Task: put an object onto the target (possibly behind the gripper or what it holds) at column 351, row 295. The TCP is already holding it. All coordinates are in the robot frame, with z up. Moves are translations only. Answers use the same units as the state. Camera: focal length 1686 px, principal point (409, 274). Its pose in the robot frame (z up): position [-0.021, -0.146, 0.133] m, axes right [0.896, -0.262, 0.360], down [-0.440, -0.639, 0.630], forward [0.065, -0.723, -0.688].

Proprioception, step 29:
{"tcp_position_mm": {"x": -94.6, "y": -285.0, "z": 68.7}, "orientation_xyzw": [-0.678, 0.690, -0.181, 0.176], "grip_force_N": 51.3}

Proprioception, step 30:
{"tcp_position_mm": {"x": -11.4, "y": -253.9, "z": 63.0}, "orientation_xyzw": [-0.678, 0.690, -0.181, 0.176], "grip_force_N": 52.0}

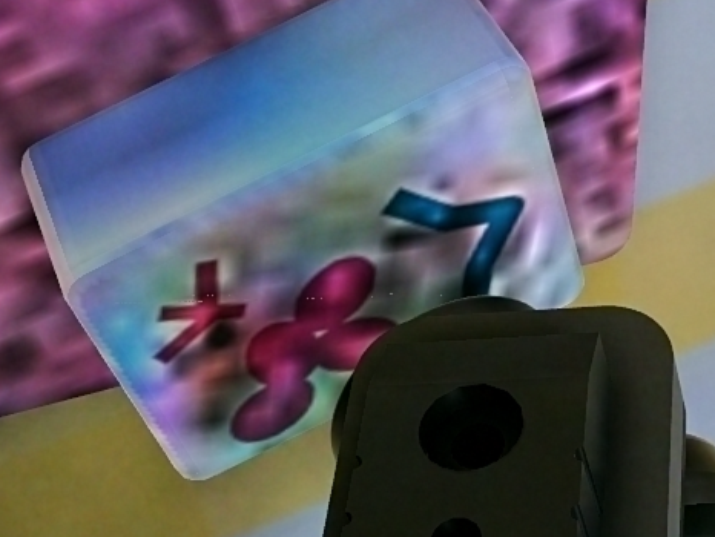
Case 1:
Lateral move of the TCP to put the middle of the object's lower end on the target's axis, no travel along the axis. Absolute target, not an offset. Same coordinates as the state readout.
{"x": -14.4, "y": -252.0, "z": 63.0}
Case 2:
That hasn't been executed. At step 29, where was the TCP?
{"x": -94.6, "y": -285.0, "z": 68.7}
